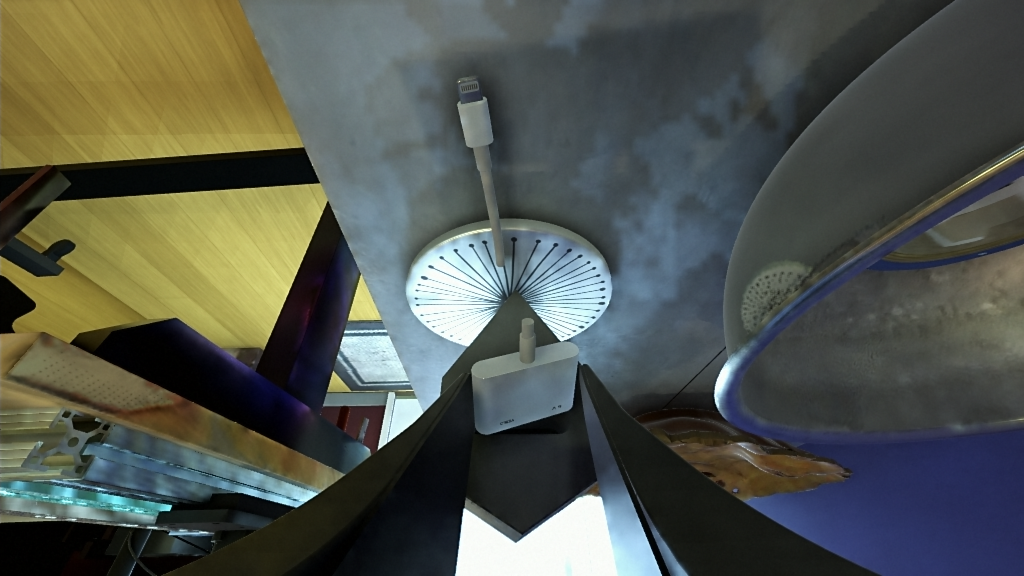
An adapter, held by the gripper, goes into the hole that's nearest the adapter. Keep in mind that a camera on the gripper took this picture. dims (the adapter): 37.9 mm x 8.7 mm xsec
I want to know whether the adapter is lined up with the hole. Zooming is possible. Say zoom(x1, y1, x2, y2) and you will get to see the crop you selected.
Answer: zoom(470, 280, 670, 480)
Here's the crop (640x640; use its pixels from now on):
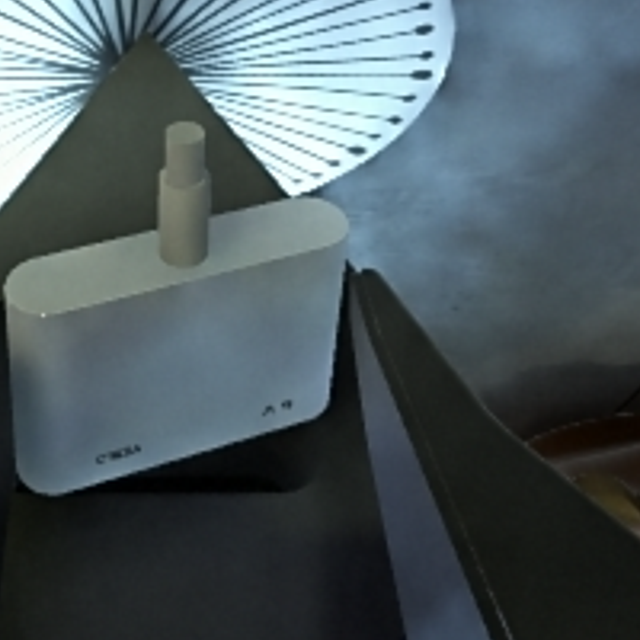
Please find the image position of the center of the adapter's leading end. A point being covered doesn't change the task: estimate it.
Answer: [177, 427]
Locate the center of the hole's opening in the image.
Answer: [157, 452]
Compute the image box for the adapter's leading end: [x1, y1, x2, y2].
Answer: [17, 368, 326, 493]
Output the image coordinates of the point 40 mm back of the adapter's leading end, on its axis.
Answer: [186, 141]
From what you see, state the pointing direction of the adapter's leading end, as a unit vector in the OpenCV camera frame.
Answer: [-0.01, 0.87, 0.49]
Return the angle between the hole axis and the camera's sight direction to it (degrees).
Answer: 18 degrees
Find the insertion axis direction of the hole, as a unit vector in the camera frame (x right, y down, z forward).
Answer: [-0.04, 0.61, 0.79]
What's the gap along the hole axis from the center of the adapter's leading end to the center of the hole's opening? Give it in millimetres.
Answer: 7 mm
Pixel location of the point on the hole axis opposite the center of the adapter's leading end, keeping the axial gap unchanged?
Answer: [160, 433]
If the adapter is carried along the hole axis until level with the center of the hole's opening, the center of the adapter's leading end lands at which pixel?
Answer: [173, 446]
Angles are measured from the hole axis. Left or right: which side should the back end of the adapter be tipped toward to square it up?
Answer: Right
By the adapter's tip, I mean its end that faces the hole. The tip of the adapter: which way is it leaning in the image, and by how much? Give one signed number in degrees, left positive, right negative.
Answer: -6°
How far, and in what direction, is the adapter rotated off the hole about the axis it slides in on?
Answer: 19 degrees counterclockwise
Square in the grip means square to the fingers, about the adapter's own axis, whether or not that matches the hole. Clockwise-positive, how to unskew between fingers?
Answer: +23°
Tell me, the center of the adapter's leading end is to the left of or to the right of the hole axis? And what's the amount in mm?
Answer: Right, 2 mm
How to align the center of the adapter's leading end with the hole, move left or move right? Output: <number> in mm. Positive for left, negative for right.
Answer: 2
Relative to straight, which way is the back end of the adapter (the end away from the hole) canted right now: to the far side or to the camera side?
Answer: Far side
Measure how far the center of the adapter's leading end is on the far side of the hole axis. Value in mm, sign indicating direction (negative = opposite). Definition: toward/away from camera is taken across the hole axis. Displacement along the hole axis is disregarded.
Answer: 1
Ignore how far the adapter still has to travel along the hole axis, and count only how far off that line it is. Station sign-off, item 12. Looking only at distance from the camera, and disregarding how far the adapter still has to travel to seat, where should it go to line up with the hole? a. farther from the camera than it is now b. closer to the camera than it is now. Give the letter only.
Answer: b
